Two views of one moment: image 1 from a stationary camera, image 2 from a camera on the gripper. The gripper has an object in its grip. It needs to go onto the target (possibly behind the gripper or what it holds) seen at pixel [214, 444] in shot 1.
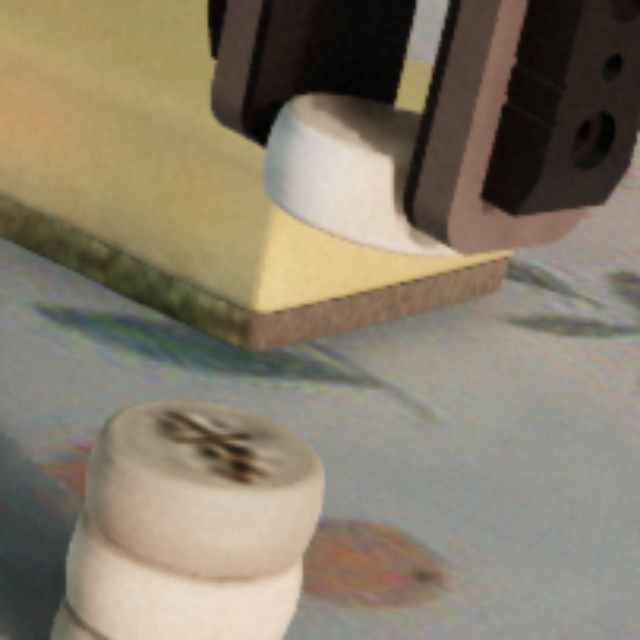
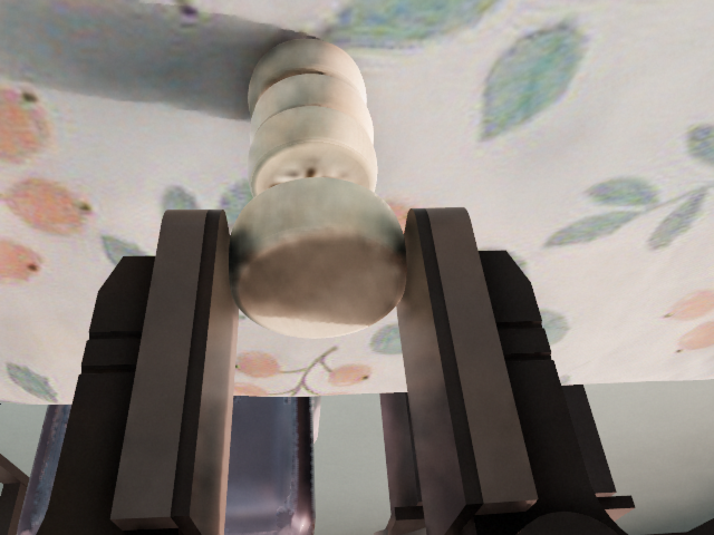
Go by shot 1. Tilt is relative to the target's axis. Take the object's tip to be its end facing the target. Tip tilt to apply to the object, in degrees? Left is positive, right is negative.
-3°

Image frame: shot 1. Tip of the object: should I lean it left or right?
Right.

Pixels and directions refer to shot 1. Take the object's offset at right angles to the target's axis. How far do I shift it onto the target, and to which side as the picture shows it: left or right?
10.6 mm to the left

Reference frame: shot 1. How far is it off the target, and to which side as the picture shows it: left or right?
10.6 mm to the right

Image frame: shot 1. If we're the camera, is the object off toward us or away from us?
away from us

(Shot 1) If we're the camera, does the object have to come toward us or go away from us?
toward us

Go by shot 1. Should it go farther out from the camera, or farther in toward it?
Farther in toward the camera, 11.5 mm.

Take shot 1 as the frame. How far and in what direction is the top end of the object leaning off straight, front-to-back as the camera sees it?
3° away from the camera

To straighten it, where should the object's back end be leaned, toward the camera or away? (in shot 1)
It should be leaned toward the camera.

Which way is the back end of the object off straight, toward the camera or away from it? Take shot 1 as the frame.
Away from the camera, by 3°.
